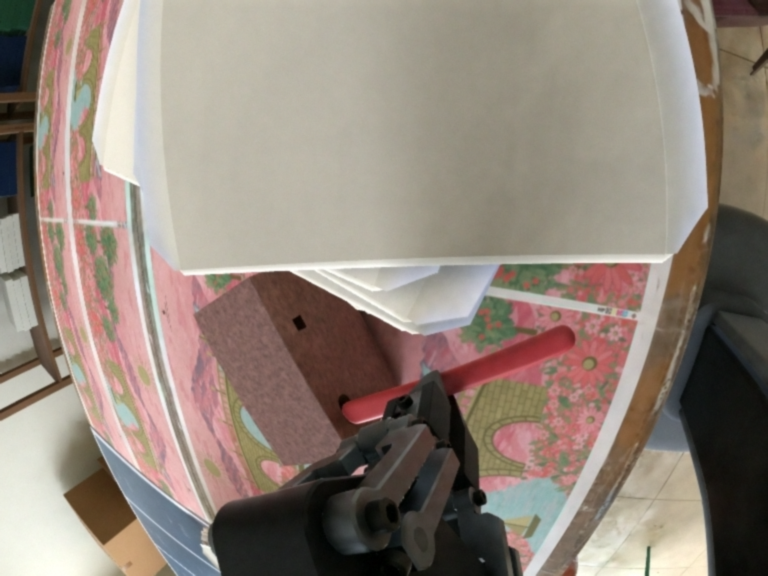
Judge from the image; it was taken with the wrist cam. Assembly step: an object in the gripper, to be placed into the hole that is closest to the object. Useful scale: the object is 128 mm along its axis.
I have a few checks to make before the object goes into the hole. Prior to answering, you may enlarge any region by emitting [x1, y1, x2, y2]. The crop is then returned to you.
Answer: [280, 360, 380, 460]
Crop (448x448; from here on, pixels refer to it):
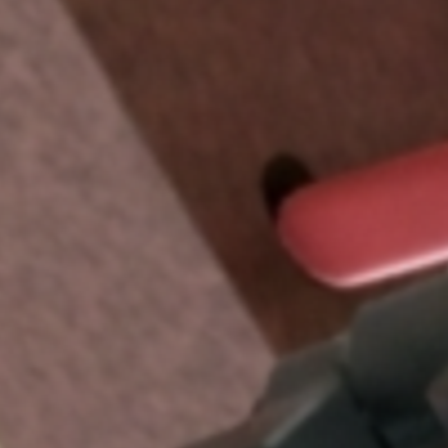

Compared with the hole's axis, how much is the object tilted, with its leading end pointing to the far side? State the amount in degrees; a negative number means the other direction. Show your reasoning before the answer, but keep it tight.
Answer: If it were straight, the object would be seen about 51° from end-on
It's seen about 46° from end-on
Its tail end leans 51 - 46 = 5° to the near side, so its leading end points to the far side
=> +5

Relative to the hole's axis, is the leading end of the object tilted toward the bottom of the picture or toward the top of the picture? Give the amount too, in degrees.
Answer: 3° down

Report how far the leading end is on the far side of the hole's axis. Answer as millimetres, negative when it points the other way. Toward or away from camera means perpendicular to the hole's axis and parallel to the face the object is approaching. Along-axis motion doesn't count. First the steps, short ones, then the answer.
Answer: Leading end at [292, 247], hole at [305, 220]
Gap along the axis ≈ 4.1 mm
Pushed straight in, it lands at [268, 252]
Its miss has a component of 44.0 px to the near side
Scale that way ≈ 4.89 px/mm
Offset = 44.0 / 4.89 = 9.0 mm
=> -9.0
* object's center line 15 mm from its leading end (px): [378, 222]
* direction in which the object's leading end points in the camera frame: [-0.75, 0.42, 0.51]
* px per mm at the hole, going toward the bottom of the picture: 7.5
